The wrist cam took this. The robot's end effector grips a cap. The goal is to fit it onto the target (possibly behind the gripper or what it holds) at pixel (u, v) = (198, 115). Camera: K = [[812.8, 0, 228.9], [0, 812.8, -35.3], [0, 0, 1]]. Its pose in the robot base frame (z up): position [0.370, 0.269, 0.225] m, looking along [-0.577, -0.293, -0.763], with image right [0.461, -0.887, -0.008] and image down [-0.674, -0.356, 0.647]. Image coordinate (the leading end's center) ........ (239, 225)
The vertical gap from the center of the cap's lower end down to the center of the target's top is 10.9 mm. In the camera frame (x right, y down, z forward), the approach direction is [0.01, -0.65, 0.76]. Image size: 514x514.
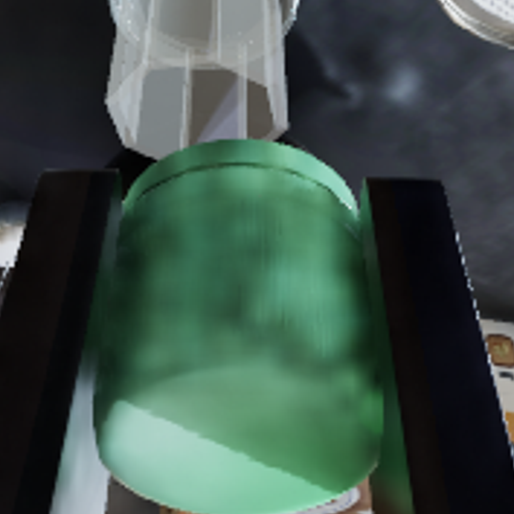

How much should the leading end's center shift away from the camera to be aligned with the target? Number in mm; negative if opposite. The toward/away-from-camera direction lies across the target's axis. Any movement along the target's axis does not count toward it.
-4.3

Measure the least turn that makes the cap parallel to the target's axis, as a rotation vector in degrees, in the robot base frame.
[5, -8, 0]

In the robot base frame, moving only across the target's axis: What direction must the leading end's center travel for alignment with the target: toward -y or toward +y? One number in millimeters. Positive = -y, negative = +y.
-6.2

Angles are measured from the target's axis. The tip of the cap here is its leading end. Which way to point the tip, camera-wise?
Toward the camera.

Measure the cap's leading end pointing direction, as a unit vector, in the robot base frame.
[-0.14, -0.08, -0.99]

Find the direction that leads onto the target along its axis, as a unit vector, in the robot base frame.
[0.00, 0.00, -1.00]

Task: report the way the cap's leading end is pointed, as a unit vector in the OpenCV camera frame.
[0.01, -0.52, 0.86]

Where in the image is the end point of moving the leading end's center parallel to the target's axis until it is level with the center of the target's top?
(239, 140)

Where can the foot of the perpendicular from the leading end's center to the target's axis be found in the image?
(194, 200)

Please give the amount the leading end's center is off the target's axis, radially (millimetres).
6.4 mm

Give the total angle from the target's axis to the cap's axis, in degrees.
9.3 degrees
